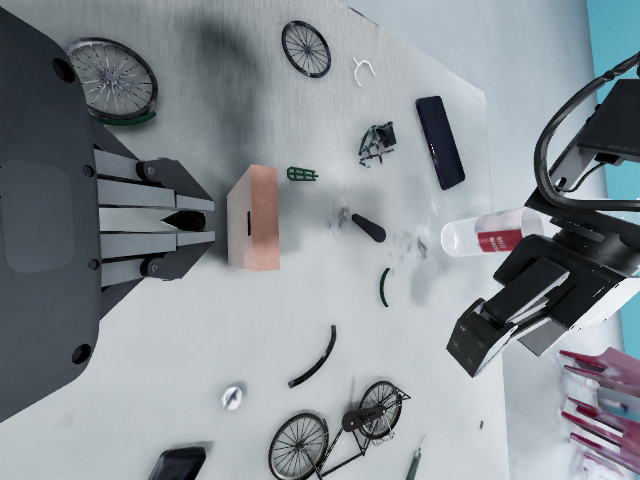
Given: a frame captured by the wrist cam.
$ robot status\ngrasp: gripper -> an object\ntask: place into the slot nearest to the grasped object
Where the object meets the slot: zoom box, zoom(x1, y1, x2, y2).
zoom(120, 180, 260, 320)
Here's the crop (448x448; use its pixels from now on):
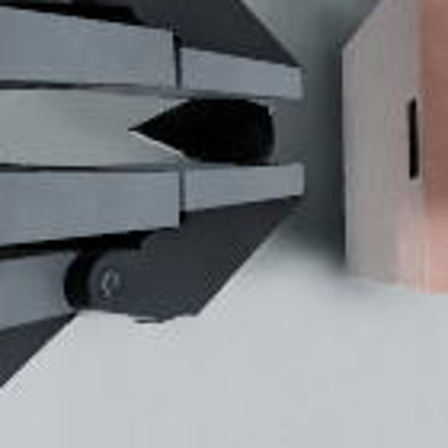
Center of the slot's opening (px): (413, 138)
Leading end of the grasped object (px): (275, 134)
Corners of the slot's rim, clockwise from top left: (407, 103), (416, 97), (418, 176), (409, 179)
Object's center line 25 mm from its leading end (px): (134, 129)
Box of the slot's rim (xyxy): [407, 97, 418, 179]
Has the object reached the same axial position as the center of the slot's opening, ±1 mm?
No
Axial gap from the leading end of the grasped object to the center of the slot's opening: 26.5 mm
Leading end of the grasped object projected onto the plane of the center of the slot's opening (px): (409, 137)
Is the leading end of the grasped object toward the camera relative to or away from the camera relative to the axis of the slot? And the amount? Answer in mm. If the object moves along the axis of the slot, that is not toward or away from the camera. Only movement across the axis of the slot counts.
Can't tell exactly from this view: somewhere between 6.0 mm toward and 6.0 mm away. A closer look or another angle would help.
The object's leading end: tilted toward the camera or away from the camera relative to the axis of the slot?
Toward
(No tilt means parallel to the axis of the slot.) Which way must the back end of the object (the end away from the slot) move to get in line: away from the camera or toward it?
Toward it
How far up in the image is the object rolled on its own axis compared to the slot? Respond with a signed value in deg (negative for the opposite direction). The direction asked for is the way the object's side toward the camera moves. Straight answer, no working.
7.8
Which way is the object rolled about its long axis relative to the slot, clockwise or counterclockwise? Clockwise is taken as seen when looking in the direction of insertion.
Counterclockwise
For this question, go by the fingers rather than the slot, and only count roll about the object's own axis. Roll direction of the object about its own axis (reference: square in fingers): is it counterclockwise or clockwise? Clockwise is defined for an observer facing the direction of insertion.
Counterclockwise
